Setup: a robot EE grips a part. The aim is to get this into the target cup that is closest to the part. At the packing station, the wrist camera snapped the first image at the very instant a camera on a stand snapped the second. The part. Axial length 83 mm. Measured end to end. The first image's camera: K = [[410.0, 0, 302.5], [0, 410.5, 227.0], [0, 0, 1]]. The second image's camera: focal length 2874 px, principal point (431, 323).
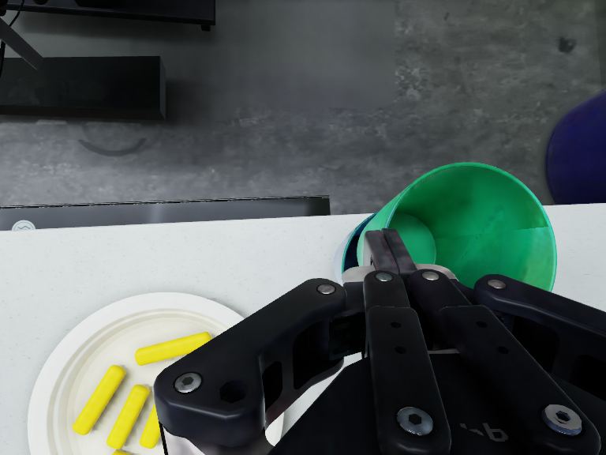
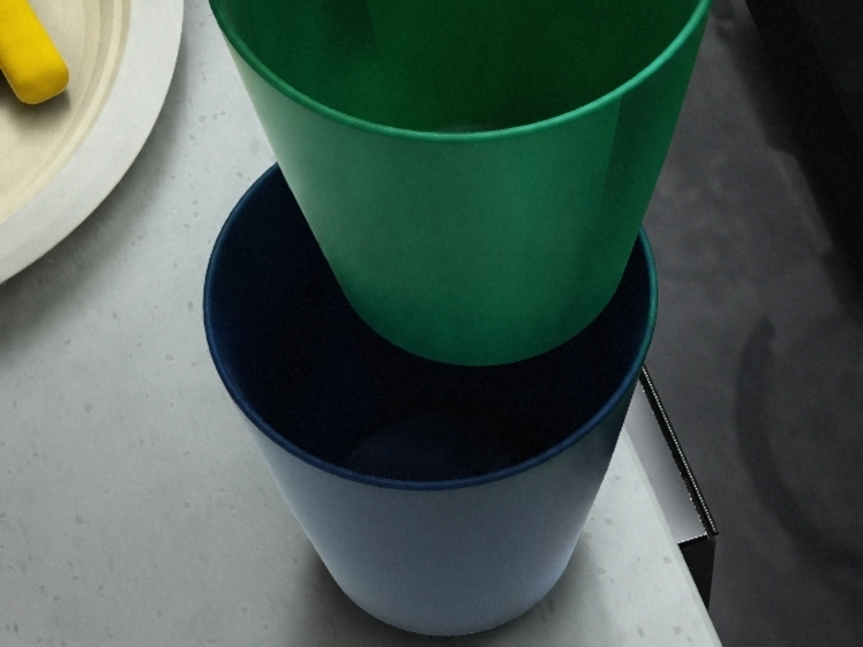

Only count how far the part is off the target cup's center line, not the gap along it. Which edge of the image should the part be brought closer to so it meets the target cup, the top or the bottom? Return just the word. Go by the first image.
bottom
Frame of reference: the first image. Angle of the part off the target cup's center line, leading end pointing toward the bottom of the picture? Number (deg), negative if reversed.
0
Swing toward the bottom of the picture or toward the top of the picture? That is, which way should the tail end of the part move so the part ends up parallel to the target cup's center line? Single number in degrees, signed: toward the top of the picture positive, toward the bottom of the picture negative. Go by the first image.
0
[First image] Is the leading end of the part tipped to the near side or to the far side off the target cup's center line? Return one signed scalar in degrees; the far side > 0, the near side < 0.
0
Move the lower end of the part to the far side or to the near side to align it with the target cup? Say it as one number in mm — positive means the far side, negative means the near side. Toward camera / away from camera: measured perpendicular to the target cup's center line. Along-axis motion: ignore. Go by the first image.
6
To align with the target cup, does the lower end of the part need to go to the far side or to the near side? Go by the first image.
far side
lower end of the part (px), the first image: (397, 252)
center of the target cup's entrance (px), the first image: (403, 269)
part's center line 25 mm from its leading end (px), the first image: (414, 253)
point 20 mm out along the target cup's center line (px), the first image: (417, 271)
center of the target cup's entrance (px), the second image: (429, 289)
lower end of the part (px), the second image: (480, 242)
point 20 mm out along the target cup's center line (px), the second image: (424, 223)
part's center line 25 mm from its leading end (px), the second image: (475, 157)
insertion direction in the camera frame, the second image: [0.04, 0.54, 0.84]
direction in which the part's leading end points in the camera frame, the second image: [0.05, 0.54, 0.84]
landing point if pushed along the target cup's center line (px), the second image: (480, 250)
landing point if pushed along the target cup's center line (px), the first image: (395, 252)
